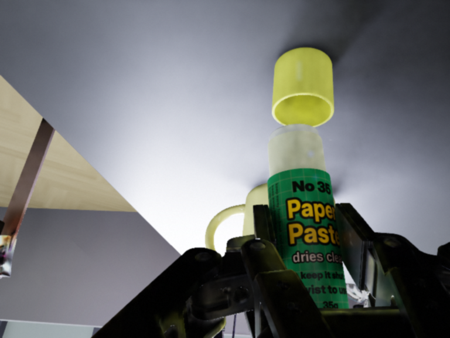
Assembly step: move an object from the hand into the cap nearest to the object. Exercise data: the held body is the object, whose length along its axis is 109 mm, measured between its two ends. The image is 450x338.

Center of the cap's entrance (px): [302, 112]
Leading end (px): [293, 135]
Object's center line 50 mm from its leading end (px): [303, 232]
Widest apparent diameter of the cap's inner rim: 57 px
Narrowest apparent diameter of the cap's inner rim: 32 px
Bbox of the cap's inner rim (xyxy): [274, 94, 331, 127]
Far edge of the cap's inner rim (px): [301, 127]
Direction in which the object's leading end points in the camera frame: [-0.02, -0.92, 0.40]
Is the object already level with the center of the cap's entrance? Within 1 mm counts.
No
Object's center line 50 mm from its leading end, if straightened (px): [291, 230]
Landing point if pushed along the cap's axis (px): [293, 120]
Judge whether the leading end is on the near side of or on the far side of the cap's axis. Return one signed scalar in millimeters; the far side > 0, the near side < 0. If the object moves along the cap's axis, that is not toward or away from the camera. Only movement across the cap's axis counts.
7
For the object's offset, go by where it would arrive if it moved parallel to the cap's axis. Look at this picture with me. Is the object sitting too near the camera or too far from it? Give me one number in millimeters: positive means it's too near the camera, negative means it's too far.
-7 mm
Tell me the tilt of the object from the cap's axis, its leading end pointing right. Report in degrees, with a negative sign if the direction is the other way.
-6
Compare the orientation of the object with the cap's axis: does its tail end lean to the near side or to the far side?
Far side
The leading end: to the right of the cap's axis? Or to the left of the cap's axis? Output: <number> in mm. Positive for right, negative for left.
-4
